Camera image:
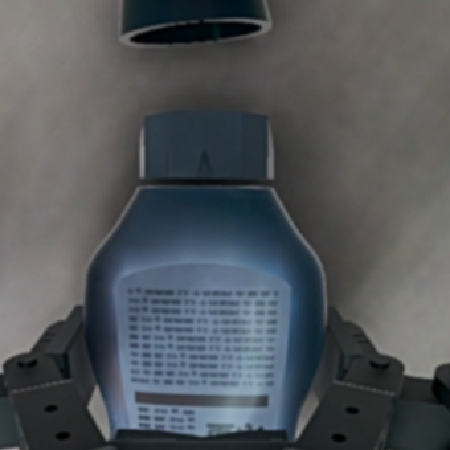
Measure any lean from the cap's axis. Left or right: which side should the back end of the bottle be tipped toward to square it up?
Right
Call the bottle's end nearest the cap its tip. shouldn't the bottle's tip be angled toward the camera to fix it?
yes
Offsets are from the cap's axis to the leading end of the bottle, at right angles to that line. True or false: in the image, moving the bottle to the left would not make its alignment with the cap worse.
True
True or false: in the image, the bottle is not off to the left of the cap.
True
